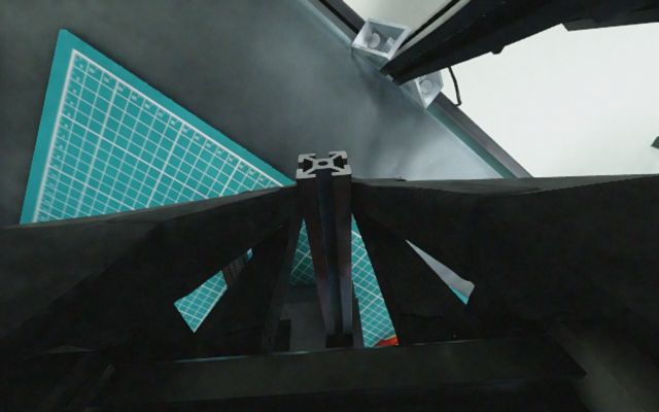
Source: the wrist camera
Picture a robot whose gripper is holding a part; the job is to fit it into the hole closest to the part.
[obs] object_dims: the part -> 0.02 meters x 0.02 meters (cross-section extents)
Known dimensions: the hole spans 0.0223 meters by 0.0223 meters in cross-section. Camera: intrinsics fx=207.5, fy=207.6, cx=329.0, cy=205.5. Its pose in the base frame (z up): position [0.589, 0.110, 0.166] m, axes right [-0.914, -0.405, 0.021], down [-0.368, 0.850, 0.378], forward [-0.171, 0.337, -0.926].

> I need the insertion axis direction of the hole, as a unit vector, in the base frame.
[-0.43, 0.79, -0.44]
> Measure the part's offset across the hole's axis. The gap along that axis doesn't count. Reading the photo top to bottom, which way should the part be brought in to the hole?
Toward the bottom
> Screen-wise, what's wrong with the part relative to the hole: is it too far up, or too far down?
It's too far up on the screen.
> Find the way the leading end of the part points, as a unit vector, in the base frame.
[-0.46, 0.85, -0.28]
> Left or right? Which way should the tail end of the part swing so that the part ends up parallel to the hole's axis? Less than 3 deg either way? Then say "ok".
ok
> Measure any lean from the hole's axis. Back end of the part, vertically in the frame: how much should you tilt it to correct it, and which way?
10°, down
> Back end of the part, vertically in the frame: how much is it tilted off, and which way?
10°, up
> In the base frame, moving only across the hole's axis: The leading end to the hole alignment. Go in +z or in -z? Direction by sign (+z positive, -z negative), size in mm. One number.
+5.7
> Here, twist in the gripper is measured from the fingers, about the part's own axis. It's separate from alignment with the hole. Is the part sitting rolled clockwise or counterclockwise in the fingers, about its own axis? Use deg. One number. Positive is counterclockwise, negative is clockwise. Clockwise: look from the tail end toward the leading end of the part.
+1
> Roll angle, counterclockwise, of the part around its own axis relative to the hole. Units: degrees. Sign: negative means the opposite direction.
+1
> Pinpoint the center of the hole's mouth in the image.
[338, 330]
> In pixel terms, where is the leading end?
[338, 320]
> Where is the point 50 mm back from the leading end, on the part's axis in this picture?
[334, 287]
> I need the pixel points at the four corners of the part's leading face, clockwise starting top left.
[325, 309], [348, 307], [352, 333], [326, 335]
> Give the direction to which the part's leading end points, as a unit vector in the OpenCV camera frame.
[0.07, 0.78, 0.62]
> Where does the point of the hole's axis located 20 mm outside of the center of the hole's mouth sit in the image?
[337, 325]
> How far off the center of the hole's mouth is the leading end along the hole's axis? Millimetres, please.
Can't tell exactly when looking along the axis: roughly 0 to 8 mm. A look from the side would help.
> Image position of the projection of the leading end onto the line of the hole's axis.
[338, 329]
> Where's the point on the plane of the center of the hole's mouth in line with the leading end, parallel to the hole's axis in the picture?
[338, 321]
